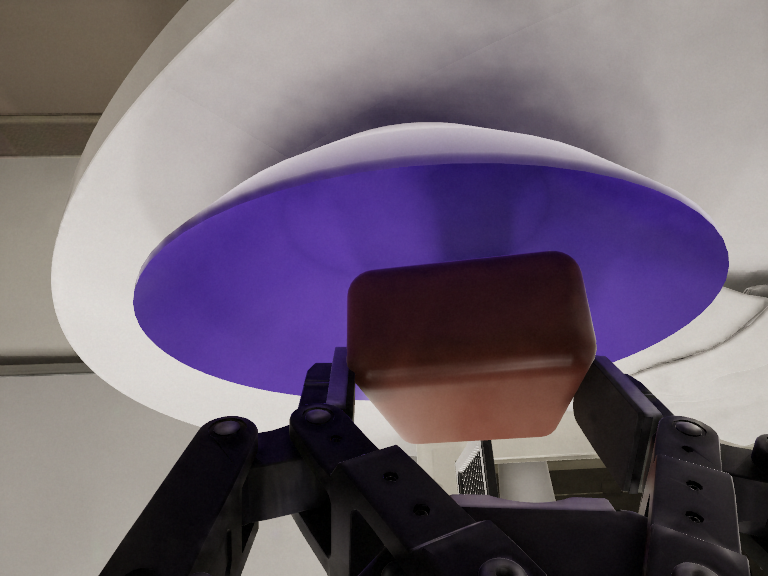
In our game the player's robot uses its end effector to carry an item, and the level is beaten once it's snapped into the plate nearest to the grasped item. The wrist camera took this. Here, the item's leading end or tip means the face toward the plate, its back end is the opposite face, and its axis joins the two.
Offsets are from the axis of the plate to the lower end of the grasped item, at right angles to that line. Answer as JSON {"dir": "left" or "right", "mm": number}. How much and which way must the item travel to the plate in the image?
{"dir": "left", "mm": 15.6}
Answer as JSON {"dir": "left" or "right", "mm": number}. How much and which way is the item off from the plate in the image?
{"dir": "right", "mm": 15.6}
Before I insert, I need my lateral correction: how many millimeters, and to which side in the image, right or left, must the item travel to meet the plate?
15.6 mm, left
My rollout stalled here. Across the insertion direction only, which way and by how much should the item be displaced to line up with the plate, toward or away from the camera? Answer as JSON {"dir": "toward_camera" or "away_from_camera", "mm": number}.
{"dir": "away_from_camera", "mm": 10.9}
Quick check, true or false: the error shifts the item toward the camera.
True
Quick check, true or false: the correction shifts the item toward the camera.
False
